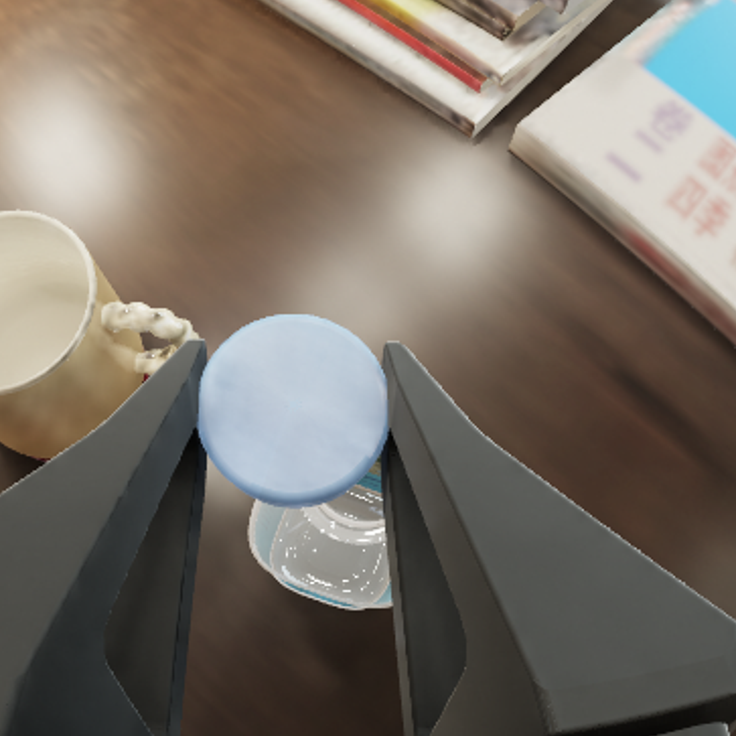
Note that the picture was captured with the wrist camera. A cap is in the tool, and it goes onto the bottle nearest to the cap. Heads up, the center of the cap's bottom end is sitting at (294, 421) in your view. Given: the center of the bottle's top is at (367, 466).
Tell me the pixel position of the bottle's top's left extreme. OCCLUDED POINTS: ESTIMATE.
(306, 465)
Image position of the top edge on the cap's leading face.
(296, 337)
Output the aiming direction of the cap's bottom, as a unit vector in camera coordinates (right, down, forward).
[-0.05, 0.41, 0.91]
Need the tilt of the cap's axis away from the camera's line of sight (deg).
9.1°
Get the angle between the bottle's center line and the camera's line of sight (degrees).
14.1°
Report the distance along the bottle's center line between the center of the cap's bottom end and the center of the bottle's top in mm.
Hard to tell from nearly end-on: about 33 to 50 mm. A side view would settle it.
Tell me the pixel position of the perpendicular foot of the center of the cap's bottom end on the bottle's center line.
(384, 418)
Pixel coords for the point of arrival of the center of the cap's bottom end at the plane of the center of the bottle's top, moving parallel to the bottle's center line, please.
(297, 468)
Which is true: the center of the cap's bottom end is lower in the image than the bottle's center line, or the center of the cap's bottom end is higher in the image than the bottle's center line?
lower
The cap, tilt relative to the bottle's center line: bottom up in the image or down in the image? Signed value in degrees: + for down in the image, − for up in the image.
-7.9
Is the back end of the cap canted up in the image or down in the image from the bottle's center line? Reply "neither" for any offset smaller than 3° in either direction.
down
